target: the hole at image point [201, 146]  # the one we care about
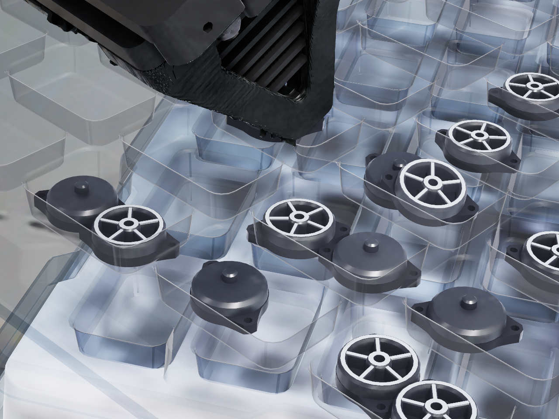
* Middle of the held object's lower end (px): [274, 124]
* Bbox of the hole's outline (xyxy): [112, 100, 292, 197]
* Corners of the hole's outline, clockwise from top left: [112, 133], [183, 100], [292, 158], [221, 197]
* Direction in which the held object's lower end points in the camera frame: [-0.07, 0.83, 0.56]
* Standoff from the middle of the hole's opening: 3 mm
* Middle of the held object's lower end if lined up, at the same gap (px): [201, 136]
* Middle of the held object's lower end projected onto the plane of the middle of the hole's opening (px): [274, 134]

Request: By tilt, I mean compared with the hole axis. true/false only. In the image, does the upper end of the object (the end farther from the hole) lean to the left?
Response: false

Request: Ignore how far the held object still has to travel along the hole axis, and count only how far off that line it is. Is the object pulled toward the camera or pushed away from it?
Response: pushed

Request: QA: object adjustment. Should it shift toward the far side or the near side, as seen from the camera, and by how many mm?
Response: Near side, 7 mm
